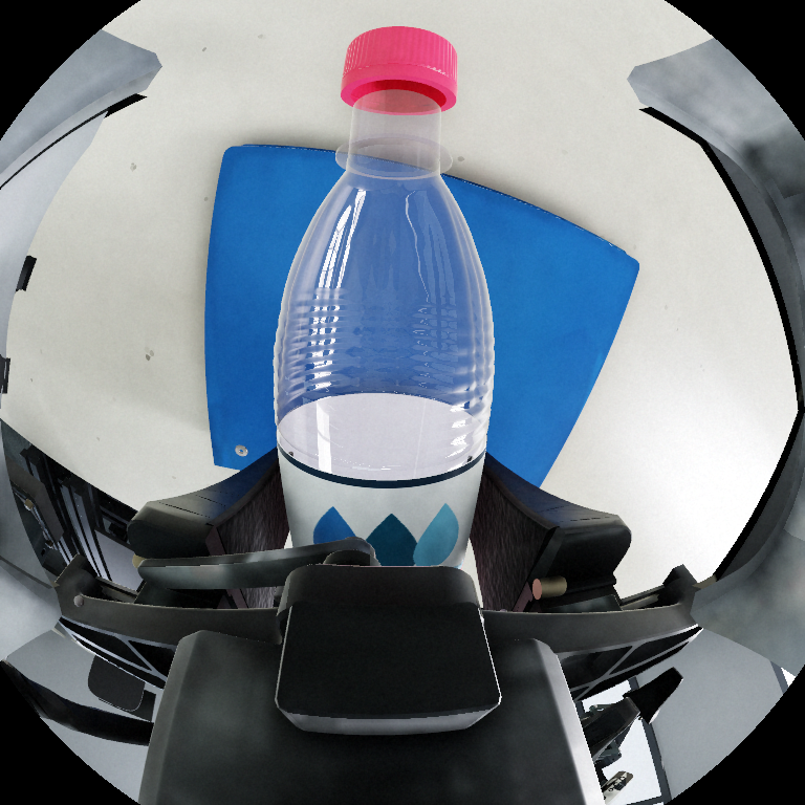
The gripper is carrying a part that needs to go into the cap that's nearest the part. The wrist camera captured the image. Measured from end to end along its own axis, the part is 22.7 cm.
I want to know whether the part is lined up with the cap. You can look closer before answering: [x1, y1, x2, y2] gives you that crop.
[250, 0, 660, 410]
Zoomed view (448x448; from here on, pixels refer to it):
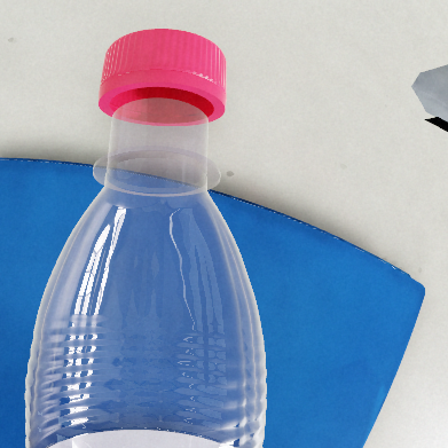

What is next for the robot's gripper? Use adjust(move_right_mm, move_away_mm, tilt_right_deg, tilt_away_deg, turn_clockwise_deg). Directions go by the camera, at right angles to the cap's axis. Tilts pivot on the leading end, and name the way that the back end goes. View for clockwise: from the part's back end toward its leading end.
adjust(0.0, -4.8, 0, 11, 0)
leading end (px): (160, 122)
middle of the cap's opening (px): (161, 107)
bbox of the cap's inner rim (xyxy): [109, 86, 214, 123]
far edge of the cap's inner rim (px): (160, 123)
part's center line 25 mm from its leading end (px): (154, 202)
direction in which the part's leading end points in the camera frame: [0.05, -0.95, -0.32]
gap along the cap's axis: 3 mm
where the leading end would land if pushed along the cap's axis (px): (160, 113)
